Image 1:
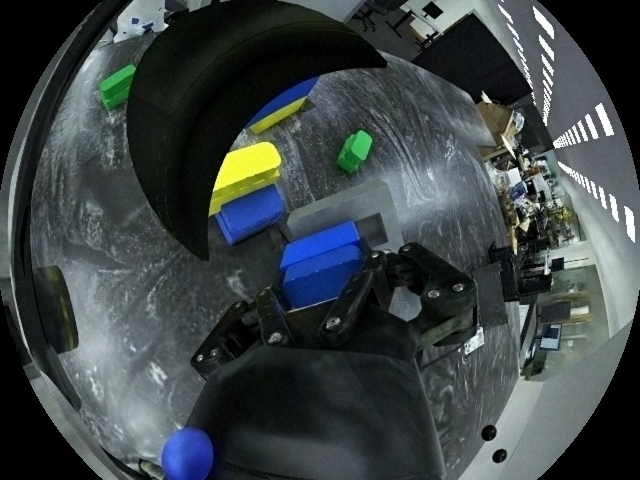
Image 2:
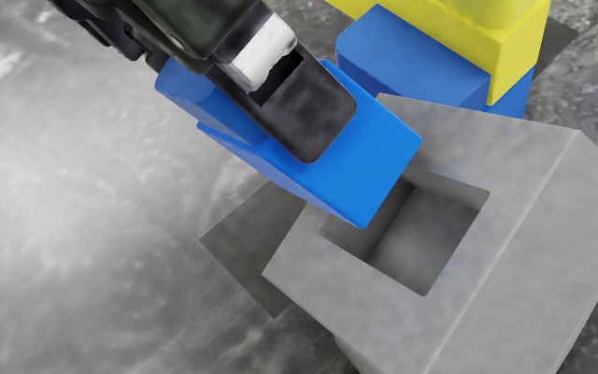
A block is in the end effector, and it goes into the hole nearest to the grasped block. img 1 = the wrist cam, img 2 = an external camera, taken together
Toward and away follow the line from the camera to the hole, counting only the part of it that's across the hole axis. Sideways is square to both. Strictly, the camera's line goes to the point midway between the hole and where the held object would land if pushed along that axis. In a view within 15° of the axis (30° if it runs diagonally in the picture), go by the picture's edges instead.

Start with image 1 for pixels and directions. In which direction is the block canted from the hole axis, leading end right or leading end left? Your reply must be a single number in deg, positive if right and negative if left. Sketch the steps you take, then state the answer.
Leading end at [324, 247]
50 mm back along its center line: [326, 279]
If it were straight, that would be at [327, 280]
The difference has a component of 1.0 px left
At about 1.41 px/mm, that's 1.0 / 1.41 = 0.7 mm
Its tail end leans asin(0.7 / 50) = 1° that way, so its leading end points right
So: 1

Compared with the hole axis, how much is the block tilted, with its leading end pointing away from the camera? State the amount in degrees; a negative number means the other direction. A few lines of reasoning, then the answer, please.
If it were straight, the block would be seen about 28° from end-on
It's seen about 27° from end-on
Its tail end leans 28 - 27 = 1° toward the camera, so its leading end points away from the camera
So: 1

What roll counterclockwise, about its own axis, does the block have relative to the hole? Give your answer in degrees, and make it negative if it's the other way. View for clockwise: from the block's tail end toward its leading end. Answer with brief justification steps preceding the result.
Across its leading end, its midline runs from [293, 258] to [357, 235]
Matched to the hole, that would run from [293, 258] to [357, 235]
So it's rolled about 0°
So: 0

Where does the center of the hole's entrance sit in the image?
[352, 239]

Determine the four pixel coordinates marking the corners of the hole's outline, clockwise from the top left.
[314, 236], [380, 212], [388, 241], [327, 264]

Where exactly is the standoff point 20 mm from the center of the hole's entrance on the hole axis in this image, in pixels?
[356, 249]

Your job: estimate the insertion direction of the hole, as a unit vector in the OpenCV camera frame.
[-0.02, -0.43, 0.90]

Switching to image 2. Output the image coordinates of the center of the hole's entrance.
[393, 215]

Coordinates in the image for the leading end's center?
[344, 165]

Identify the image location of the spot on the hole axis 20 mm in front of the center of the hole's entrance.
[345, 180]

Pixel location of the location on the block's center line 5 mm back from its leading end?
[333, 156]

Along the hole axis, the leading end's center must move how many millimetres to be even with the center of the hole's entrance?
8.7 mm

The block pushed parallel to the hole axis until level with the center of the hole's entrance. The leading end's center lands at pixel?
[363, 179]

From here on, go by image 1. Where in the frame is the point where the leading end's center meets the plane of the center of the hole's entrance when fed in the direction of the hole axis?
[324, 243]

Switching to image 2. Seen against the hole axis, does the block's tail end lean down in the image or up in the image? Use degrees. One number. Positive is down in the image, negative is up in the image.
-1

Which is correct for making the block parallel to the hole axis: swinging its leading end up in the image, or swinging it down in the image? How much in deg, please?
Up, 1°

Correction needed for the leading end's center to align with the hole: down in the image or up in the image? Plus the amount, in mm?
Down, 3.3 mm

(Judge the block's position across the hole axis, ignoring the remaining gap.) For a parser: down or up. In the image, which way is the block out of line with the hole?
up

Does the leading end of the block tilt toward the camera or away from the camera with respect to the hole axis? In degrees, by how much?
Toward, 1°

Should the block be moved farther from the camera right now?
No

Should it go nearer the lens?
Yes
